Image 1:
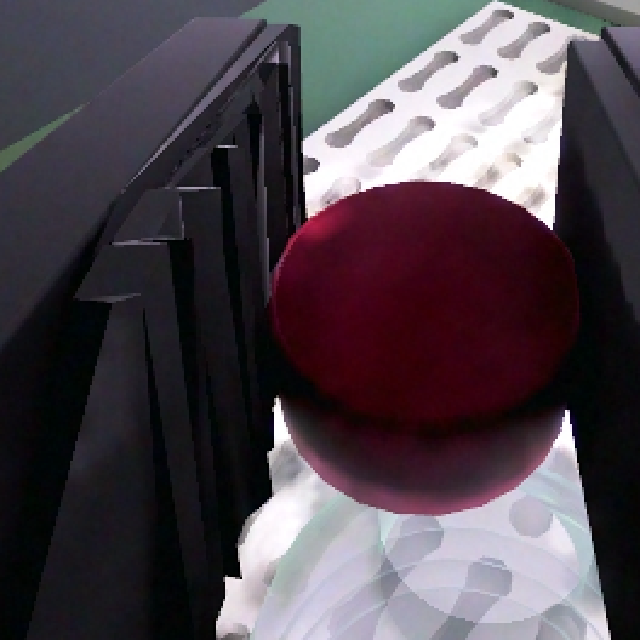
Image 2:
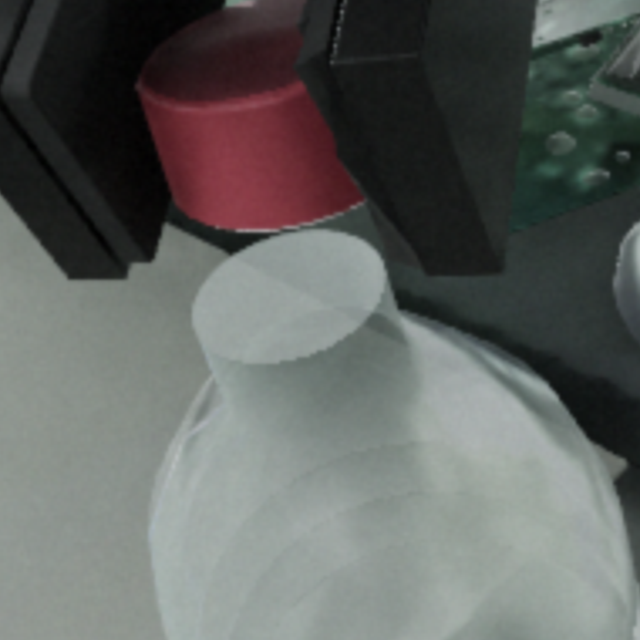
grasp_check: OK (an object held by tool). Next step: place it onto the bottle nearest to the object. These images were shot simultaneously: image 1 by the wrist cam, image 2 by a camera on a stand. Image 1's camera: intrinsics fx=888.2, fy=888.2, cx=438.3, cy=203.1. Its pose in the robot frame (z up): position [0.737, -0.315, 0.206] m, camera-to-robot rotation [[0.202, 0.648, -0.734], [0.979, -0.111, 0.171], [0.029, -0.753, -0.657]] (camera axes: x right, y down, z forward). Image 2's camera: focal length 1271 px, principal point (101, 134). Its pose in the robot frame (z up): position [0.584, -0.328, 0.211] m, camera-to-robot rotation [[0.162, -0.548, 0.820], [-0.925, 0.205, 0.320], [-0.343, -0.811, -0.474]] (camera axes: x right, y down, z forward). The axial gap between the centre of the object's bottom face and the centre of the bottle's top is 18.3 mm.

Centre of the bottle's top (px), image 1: (487, 513)
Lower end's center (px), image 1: (424, 383)
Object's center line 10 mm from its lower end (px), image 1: (425, 316)
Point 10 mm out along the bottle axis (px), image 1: (494, 457)
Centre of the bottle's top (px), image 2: (286, 292)
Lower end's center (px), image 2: (295, 166)
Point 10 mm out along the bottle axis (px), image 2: (260, 222)
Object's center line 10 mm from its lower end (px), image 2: (270, 78)
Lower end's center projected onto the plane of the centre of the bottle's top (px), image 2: (342, 303)
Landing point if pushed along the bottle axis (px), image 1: (421, 494)

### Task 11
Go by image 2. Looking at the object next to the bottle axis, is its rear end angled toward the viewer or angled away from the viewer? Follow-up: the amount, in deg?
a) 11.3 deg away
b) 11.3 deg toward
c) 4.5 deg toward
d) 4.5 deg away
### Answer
d

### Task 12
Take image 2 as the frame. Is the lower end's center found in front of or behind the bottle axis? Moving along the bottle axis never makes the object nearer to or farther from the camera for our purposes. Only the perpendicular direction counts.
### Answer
In front

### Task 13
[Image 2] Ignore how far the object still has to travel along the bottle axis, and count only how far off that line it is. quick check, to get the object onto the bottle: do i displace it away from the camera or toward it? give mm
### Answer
away from the camera, 5 mm

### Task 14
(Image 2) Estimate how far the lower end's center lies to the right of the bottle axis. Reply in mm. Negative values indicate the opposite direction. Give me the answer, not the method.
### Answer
5

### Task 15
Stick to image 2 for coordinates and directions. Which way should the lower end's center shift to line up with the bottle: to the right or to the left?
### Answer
Left

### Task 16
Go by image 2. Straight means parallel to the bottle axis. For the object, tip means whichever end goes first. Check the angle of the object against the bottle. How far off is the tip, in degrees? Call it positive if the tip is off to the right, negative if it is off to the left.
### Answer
-2.5°

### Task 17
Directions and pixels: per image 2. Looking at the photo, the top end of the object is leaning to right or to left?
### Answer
right

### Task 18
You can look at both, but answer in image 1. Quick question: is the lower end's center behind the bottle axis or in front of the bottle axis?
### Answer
Behind

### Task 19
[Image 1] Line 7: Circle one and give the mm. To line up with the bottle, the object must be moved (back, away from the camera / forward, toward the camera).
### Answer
Forward, toward the camera, 1 mm
